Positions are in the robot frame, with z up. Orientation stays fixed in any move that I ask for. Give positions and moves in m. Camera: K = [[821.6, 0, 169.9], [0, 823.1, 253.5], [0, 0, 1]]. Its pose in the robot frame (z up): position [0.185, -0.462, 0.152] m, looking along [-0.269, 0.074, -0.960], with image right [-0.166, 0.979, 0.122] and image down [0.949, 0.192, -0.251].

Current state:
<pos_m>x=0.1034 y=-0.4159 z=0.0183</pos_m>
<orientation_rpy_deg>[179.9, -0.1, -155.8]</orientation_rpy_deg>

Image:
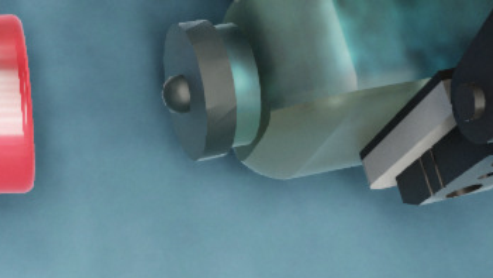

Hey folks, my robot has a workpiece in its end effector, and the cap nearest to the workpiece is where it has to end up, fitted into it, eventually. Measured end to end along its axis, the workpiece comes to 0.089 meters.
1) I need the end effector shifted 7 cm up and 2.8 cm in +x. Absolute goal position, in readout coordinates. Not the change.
x=0.1314 y=-0.4159 z=0.0883
